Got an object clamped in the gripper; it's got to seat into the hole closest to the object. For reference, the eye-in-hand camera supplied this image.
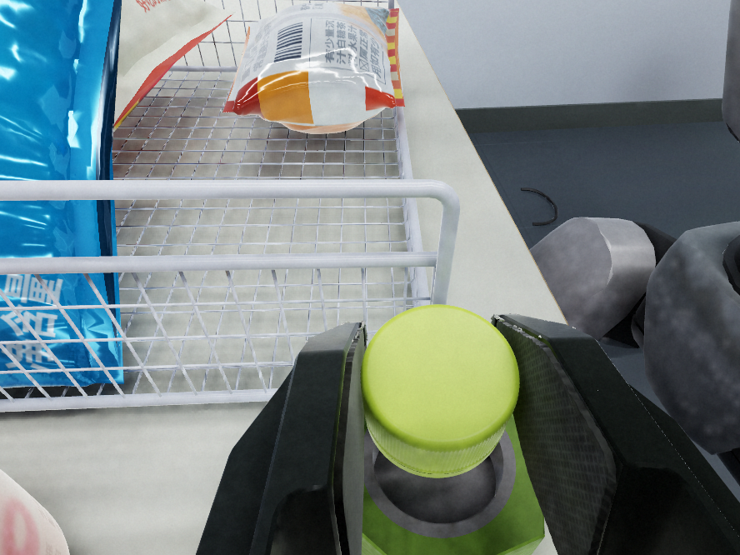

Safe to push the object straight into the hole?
No. Swing the object's rear end 10 degrees farther from the camera, pivoting on its lower end. Move the object 2.6 mm right. Then guide it straight in.
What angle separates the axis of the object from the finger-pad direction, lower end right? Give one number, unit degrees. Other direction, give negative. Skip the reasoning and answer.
0
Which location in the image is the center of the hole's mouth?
(438, 455)
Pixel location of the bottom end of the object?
(434, 405)
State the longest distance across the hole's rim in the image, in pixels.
133 px
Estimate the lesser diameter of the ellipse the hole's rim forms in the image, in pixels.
123 px
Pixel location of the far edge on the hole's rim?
(447, 399)
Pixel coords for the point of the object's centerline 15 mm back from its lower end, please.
(439, 375)
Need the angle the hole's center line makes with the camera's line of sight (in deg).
26 degrees
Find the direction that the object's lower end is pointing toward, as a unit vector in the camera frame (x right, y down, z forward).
[-0.02, 0.56, 0.83]
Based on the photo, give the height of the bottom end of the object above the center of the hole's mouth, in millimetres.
21.3 mm
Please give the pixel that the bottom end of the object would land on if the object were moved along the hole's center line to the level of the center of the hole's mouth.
(427, 452)
